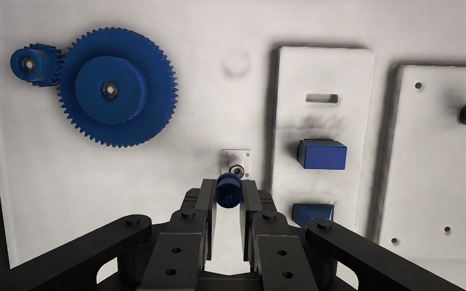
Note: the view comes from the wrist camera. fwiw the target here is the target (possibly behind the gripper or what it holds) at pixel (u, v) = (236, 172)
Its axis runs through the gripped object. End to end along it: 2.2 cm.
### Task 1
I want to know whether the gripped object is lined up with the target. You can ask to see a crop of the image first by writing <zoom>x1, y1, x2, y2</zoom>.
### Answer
<zoom>180, 130, 280, 230</zoom>
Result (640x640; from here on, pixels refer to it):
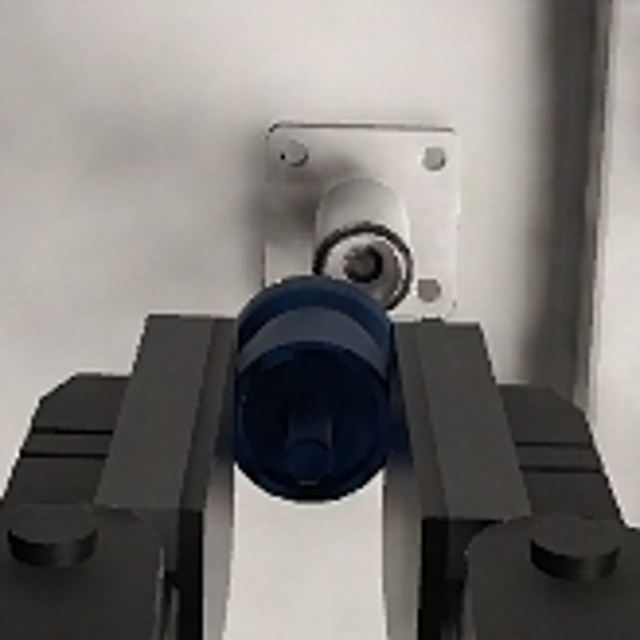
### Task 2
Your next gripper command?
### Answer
Move the gripped object 4 mm right and 7 mm towards the camera. Then guide it straight on.
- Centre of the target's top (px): (363, 272)
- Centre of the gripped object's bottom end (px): (313, 355)
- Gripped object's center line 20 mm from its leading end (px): (309, 452)
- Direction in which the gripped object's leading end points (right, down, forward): [0.00, -0.23, 0.97]
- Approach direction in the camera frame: [0.00, -0.22, 0.98]
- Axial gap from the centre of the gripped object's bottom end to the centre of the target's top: 2 mm
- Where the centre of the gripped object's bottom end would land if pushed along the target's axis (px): (313, 348)
